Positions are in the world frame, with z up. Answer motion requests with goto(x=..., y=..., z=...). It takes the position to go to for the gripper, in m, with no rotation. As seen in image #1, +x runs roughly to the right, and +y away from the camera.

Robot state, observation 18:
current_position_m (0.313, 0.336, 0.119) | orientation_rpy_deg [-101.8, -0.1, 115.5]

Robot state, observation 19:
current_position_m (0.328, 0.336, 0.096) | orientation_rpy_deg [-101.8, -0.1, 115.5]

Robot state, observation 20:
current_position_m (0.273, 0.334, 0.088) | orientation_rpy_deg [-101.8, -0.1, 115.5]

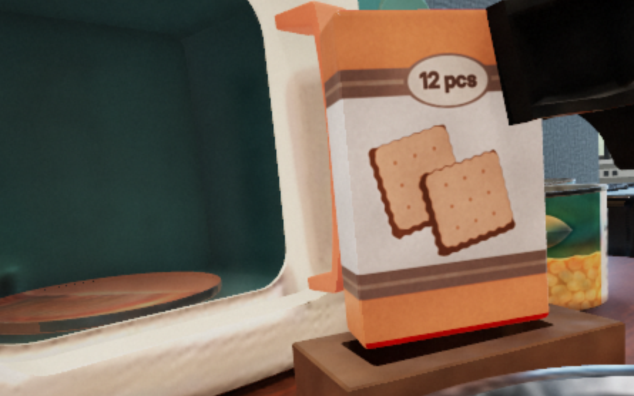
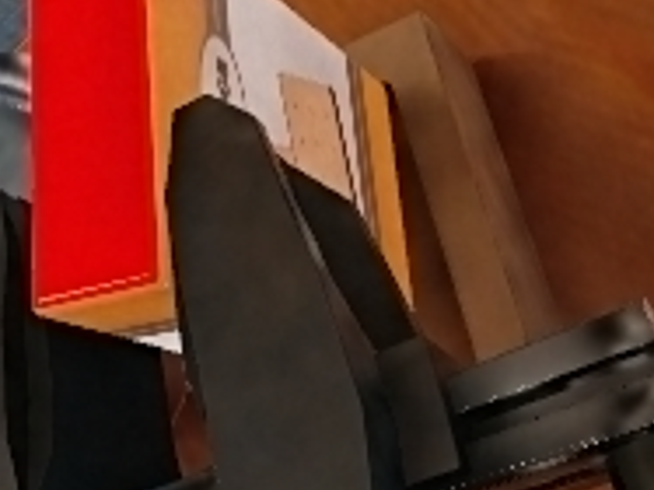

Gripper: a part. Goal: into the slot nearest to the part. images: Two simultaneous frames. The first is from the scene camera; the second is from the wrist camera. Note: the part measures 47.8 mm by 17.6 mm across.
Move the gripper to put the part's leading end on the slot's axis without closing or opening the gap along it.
goto(x=0.273, y=0.336, z=0.088)

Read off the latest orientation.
[-101.8, -0.1, 115.5]

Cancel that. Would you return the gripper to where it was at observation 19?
goto(x=0.328, y=0.336, z=0.096)
